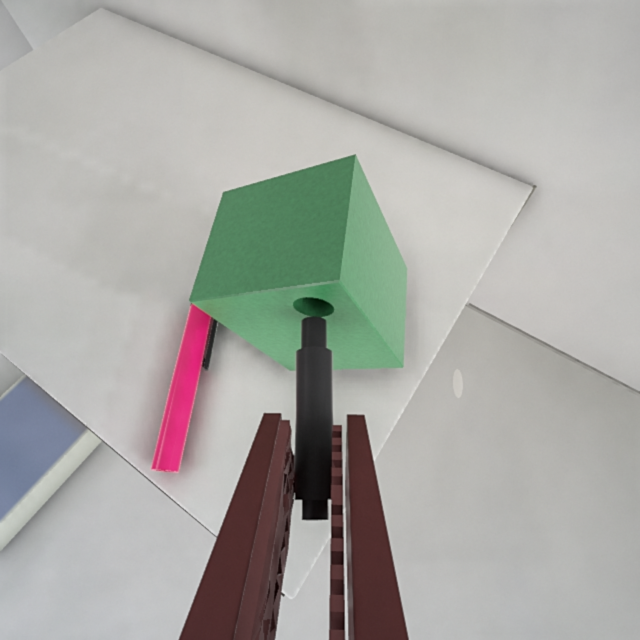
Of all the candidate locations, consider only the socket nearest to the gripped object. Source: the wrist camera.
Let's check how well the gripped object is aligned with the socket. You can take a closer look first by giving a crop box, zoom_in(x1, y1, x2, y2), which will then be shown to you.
zoom_in(190, 230, 420, 460)
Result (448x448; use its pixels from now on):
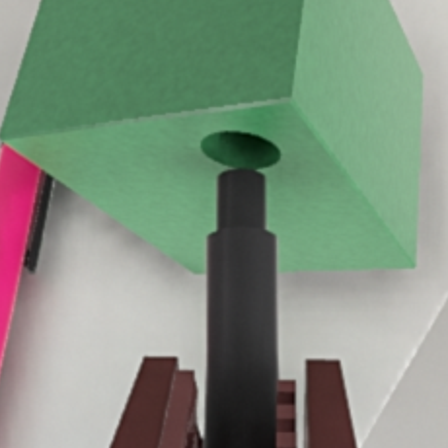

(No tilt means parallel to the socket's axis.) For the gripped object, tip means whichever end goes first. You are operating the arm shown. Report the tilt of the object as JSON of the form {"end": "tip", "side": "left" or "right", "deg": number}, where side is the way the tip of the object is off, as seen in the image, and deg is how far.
{"end": "tip", "side": "left", "deg": 8}

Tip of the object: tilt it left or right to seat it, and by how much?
Right by 8°
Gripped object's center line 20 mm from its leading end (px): (242, 320)
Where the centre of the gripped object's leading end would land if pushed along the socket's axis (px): (244, 158)
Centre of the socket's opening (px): (240, 151)
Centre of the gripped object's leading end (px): (241, 178)

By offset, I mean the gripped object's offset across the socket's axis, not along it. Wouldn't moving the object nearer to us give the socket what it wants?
Yes

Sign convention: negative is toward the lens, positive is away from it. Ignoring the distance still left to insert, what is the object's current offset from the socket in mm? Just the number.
2.2

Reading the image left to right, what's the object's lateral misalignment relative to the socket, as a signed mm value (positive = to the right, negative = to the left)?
+0.7 mm

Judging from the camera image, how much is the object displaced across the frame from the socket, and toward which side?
0.7 mm toward the right
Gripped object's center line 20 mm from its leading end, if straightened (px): (220, 318)
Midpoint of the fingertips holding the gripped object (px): (242, 439)
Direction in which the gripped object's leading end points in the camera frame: [-0.01, -0.91, 0.41]
